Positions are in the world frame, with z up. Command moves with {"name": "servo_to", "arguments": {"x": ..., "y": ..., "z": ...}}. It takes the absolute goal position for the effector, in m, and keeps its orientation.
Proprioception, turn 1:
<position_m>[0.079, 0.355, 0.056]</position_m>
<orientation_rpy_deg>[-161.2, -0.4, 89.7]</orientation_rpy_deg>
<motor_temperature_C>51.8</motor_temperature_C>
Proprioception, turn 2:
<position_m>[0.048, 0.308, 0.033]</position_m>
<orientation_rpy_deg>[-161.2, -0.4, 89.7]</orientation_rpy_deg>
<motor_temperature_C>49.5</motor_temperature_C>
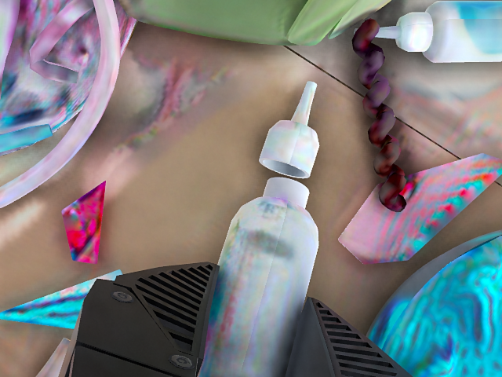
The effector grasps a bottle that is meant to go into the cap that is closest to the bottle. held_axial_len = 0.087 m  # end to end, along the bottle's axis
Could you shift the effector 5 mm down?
{"name": "servo_to", "arguments": {"x": 0.048, "y": 0.308, "z": 0.028}}
